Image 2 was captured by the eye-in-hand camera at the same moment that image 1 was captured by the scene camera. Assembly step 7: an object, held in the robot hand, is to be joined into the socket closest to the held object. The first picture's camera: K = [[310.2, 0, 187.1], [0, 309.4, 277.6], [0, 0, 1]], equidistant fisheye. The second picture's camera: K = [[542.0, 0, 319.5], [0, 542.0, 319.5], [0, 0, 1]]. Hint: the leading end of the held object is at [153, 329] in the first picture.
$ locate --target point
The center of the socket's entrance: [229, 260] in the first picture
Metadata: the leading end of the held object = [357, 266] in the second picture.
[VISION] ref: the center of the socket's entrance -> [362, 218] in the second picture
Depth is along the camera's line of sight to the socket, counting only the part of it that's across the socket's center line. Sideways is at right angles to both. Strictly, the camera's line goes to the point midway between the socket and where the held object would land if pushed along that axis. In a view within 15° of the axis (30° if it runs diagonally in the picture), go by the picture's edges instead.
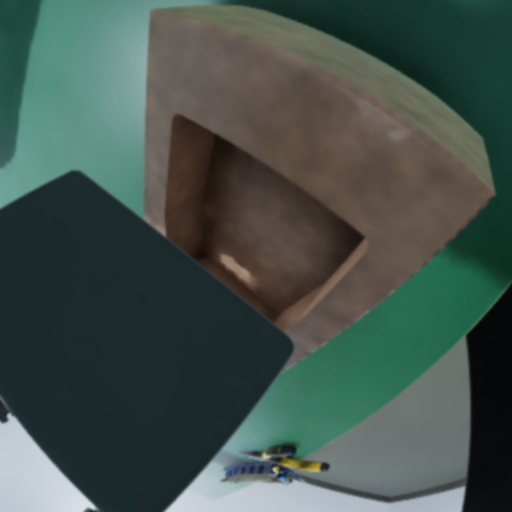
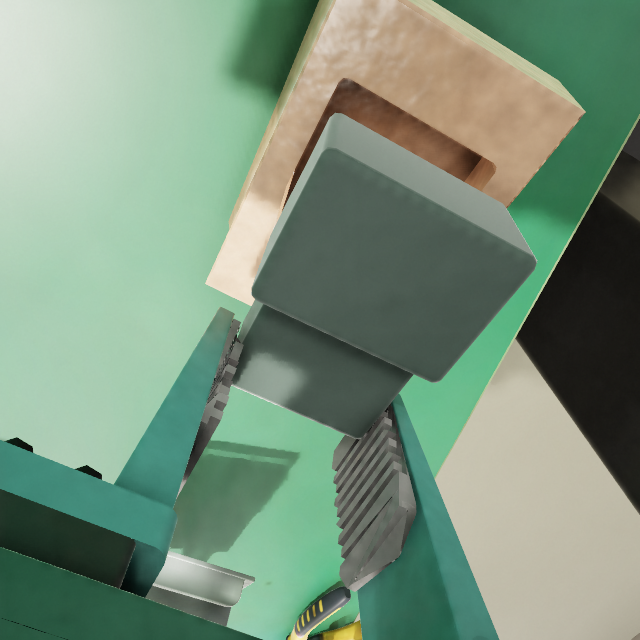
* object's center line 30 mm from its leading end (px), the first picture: [49, 420]
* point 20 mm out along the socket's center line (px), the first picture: [176, 308]
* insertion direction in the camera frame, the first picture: [0.68, -0.59, 0.44]
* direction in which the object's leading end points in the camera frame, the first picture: [0.65, -0.55, 0.52]
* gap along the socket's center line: 27.7 mm
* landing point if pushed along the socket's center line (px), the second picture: [364, 217]
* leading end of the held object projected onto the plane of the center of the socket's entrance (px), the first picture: [230, 259]

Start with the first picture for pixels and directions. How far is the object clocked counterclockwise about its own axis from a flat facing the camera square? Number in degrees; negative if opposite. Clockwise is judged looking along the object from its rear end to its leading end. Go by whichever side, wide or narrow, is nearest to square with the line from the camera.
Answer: +15

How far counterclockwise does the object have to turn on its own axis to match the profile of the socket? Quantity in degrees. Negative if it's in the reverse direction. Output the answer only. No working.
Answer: 0

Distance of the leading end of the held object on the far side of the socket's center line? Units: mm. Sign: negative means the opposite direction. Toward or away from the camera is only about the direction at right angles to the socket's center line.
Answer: -0.7

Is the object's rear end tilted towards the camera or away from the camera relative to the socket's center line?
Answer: towards

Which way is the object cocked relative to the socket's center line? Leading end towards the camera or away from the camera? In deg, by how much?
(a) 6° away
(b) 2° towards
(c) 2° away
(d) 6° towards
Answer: a

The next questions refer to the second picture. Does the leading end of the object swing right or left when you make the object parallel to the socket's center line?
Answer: right

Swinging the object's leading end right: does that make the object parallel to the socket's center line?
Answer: yes
